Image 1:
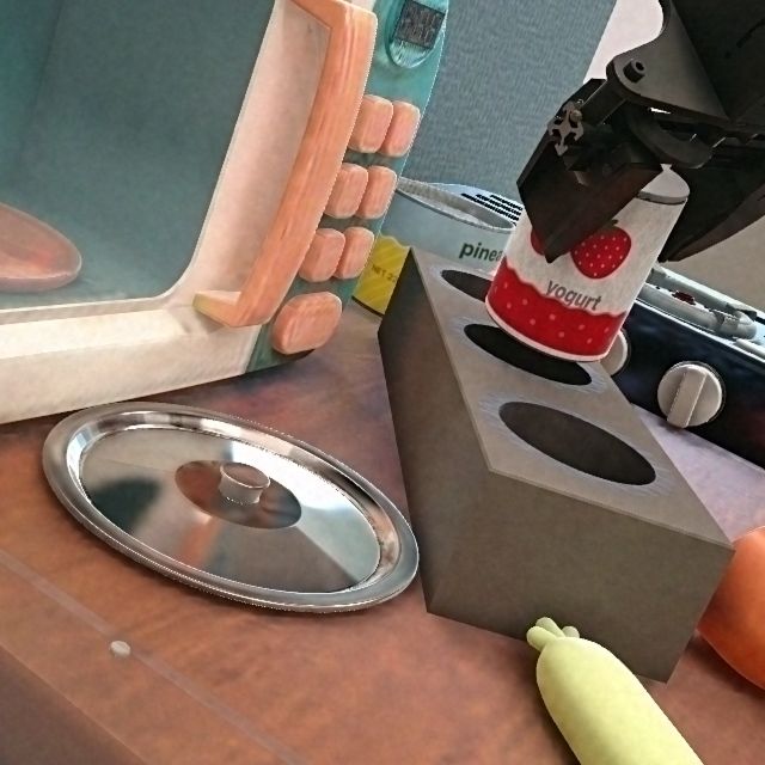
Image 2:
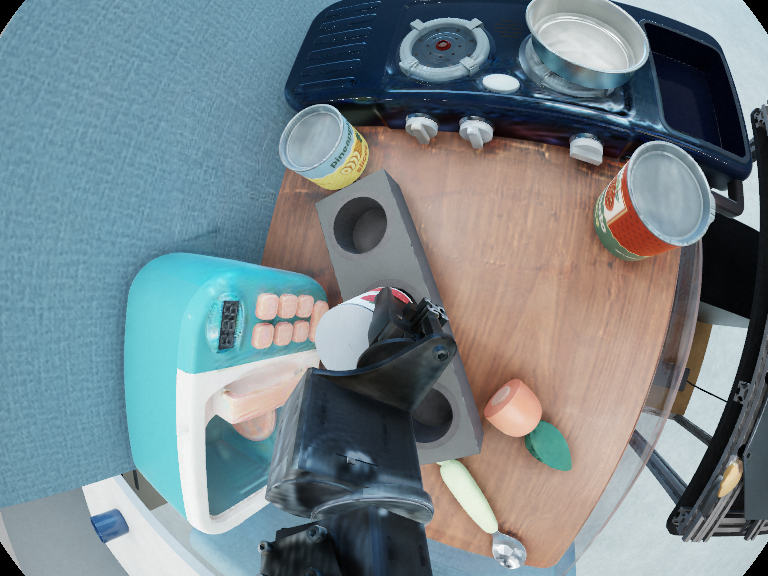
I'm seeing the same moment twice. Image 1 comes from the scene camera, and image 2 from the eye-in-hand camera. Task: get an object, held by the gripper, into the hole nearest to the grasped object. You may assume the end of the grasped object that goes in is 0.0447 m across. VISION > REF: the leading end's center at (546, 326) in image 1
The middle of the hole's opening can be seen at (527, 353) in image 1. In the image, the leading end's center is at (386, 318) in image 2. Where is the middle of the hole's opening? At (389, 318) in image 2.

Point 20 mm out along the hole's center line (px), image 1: (551, 299)
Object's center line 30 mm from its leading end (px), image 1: (582, 247)
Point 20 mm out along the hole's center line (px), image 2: (379, 319)
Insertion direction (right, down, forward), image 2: [0.35, 0.04, 0.93]
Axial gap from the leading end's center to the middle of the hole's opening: 11.0 mm
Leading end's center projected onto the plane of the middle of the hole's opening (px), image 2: (392, 317)
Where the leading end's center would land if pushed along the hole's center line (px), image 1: (533, 355)
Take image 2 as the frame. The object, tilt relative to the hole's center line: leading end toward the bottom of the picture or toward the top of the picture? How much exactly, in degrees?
Up, 12 degrees
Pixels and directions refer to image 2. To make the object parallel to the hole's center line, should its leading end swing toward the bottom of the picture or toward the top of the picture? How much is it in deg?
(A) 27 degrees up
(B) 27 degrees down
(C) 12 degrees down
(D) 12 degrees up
C
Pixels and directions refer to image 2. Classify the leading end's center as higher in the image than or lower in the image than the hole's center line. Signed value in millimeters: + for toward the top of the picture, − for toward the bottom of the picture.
+0.2
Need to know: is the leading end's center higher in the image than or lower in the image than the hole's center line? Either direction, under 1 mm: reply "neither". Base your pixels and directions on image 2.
neither
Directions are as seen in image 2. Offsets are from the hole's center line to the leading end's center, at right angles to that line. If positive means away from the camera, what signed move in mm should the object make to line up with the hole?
+2.0 mm
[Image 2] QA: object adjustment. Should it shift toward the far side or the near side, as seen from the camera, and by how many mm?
Far side, 2.0 mm
